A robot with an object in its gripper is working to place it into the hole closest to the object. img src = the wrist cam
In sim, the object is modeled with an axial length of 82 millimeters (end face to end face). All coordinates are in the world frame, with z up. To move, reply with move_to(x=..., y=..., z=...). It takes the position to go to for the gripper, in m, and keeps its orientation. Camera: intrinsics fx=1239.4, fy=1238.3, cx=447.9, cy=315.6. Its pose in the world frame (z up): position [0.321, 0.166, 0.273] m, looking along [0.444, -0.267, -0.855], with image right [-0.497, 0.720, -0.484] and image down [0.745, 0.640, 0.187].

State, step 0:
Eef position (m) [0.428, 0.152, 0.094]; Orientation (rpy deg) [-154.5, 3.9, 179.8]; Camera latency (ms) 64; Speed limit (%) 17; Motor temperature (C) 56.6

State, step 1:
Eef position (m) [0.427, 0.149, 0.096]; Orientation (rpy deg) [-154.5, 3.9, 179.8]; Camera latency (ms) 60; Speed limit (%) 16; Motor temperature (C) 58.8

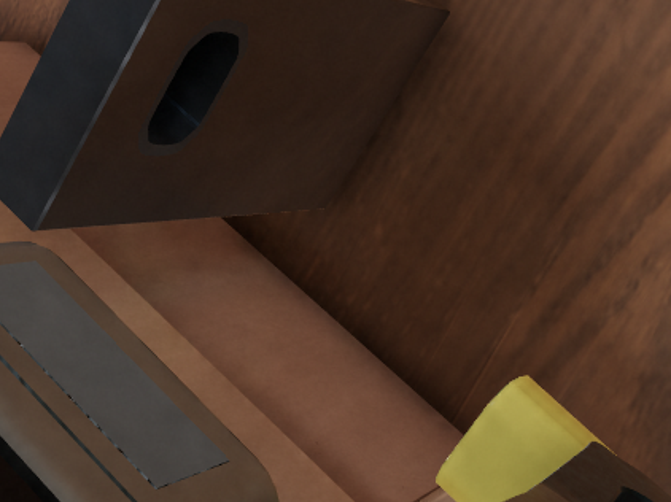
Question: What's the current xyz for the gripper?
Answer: [0.427, 0.149, 0.096]

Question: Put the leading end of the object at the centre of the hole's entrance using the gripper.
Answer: move_to(x=0.420, y=0.061, z=0.086)

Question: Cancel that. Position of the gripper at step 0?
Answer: [0.428, 0.152, 0.094]

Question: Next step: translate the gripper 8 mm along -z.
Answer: move_to(x=0.427, y=0.149, z=0.088)
